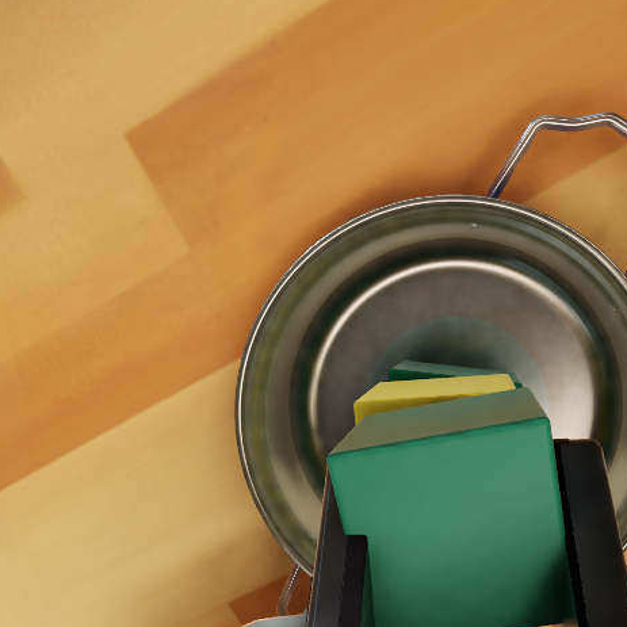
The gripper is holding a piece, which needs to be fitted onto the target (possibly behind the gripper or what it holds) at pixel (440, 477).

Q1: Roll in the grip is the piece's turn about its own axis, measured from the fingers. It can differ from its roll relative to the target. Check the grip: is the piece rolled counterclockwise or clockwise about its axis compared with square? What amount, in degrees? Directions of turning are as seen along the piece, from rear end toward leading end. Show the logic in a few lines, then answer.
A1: Across its leading end, its midline runs from (380, 494) to (541, 467)
Square in the fingers, that would run from (378, 484) to (542, 477)
So it's rolled about 7° counterclockwise
Final answer: counterclockwise, 7 degrees

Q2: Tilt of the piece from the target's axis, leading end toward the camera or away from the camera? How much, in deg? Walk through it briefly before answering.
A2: If it were straight, the piece would be seen about 15° from end-on
It's seen about 16° from end-on
Its rear end leans 16 - 15 = 1° away from the camera, so its leading end points toward the camera
Final answer: toward, 1 degree

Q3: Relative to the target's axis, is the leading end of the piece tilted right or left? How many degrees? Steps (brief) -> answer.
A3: Leading end at (459, 481)
20 mm back along its center line: (456, 518)
If it were straight, that would be at (457, 517)
The difference has a component of 0.2 px left
At about 6.81 px/mm, that's 0.2 / 6.81 = 0.0 mm
Its rear end leans asin(0.0 / 20) = 0° that way
Final answer: 0 degrees

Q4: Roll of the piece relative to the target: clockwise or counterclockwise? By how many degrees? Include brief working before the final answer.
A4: Across its leading end, its midline runs from (380, 494) to (541, 467)
Matched to the target, that would run from (378, 485) to (542, 476)
So it's rolled about 6° counterclockwise
Final answer: counterclockwise, 6 degrees

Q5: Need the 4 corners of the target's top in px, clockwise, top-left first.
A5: (351, 401), (520, 390), (525, 549), (369, 556)

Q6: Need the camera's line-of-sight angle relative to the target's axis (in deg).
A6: 15 degrees

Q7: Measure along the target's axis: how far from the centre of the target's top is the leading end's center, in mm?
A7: 1.2 mm

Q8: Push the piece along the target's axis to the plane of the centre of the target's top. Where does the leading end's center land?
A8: (459, 479)
